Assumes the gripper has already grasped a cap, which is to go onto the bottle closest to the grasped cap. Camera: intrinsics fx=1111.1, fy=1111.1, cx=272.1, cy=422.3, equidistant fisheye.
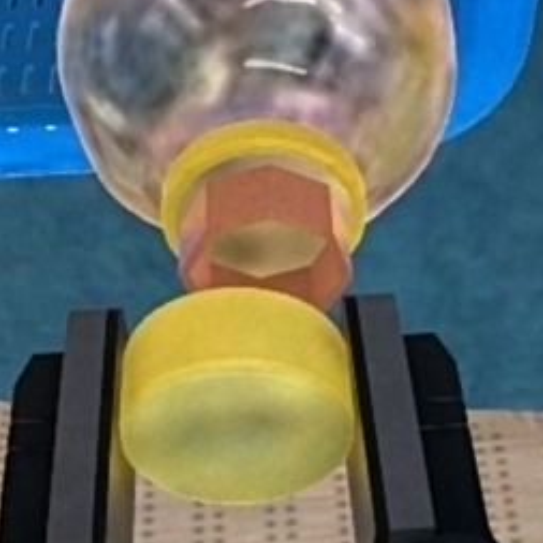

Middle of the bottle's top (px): (266, 275)
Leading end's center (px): (235, 359)
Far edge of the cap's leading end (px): (238, 426)
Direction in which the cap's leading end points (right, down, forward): [-0.03, -0.80, 0.60]
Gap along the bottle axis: 14.6 mm
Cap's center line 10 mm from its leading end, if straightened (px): (236, 421)
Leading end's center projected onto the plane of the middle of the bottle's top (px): (235, 279)
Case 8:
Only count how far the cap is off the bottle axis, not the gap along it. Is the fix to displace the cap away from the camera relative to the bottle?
No
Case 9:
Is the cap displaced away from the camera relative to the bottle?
Yes
